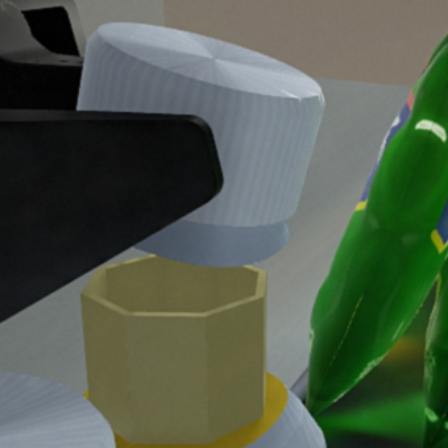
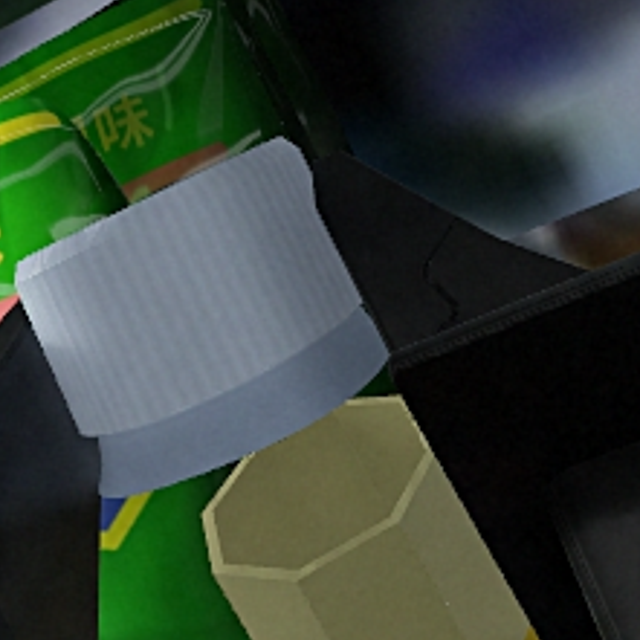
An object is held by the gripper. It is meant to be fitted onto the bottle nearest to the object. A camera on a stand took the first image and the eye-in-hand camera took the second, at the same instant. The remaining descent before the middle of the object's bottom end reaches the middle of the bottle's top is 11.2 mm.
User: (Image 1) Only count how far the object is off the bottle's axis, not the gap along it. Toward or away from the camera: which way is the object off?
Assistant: Away from the camera
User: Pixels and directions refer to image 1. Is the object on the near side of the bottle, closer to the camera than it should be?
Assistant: No
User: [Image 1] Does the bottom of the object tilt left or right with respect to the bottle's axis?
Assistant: left
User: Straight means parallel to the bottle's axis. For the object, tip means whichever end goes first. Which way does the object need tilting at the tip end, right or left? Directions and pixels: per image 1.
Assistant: Right
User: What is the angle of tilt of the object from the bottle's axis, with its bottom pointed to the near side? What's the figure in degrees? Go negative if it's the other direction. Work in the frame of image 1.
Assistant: -6
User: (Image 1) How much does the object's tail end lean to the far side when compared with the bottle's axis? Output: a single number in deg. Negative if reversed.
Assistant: -6
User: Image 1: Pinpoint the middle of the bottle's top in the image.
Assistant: (178, 281)
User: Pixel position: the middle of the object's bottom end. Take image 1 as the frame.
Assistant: (180, 213)
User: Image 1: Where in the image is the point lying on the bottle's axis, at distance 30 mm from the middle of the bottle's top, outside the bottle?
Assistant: (172, 102)
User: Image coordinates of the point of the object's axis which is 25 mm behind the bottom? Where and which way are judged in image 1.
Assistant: (212, 67)
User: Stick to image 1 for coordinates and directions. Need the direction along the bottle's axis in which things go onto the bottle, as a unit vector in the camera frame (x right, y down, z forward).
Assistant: [-0.06, 0.93, 0.36]
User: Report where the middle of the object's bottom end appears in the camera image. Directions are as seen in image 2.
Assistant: (248, 408)
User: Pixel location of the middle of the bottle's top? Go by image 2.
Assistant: (315, 479)
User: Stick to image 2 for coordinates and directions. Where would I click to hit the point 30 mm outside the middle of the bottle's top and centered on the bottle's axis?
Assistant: (189, 259)
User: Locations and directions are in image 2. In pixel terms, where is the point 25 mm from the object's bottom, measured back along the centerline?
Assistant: (155, 209)
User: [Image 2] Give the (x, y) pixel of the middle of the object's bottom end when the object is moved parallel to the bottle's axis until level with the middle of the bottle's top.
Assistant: (295, 489)
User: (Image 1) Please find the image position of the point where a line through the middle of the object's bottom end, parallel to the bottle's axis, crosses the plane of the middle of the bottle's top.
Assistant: (182, 276)
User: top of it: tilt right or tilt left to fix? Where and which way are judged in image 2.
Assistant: left
